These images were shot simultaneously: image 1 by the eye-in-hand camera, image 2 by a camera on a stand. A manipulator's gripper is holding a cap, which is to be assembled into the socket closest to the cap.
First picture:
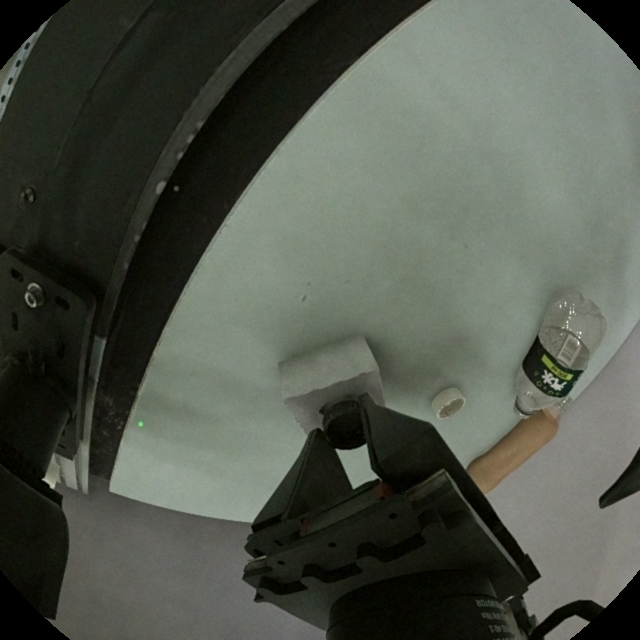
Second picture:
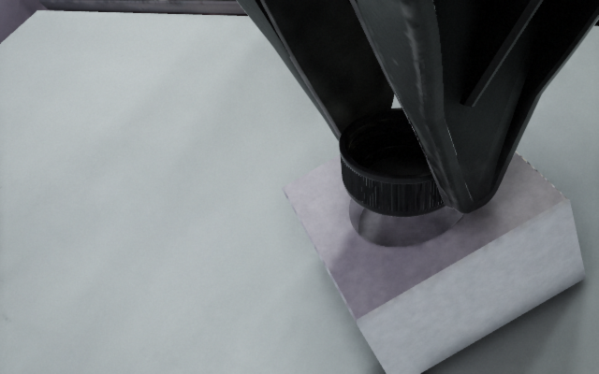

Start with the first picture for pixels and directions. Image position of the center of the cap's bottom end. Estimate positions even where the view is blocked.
(346, 418)
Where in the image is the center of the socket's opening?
(344, 411)
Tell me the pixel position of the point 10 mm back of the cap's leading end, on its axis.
(349, 428)
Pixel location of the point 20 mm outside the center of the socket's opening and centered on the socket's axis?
(352, 438)
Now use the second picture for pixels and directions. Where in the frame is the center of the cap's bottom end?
(402, 182)
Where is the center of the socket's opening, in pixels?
(409, 196)
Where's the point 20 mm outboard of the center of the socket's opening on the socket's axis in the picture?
(385, 140)
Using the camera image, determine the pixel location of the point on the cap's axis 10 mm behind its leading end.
(402, 149)
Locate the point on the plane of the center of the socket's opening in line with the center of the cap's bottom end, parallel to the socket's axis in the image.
(408, 197)
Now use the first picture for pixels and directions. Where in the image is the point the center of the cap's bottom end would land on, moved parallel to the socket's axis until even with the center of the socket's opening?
(344, 411)
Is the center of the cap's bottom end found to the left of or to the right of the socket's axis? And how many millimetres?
0 mm
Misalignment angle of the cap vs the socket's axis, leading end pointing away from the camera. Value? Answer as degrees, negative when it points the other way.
18.6
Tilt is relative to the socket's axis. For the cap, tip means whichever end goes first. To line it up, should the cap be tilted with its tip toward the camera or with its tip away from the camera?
Tilt it 18.6° with its tip toward the camera.
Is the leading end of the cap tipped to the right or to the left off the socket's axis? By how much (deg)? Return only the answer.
right, 0.9 degrees
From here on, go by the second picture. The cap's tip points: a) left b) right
a
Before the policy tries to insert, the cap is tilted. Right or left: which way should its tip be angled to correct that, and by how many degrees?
Right, 18.2 degrees
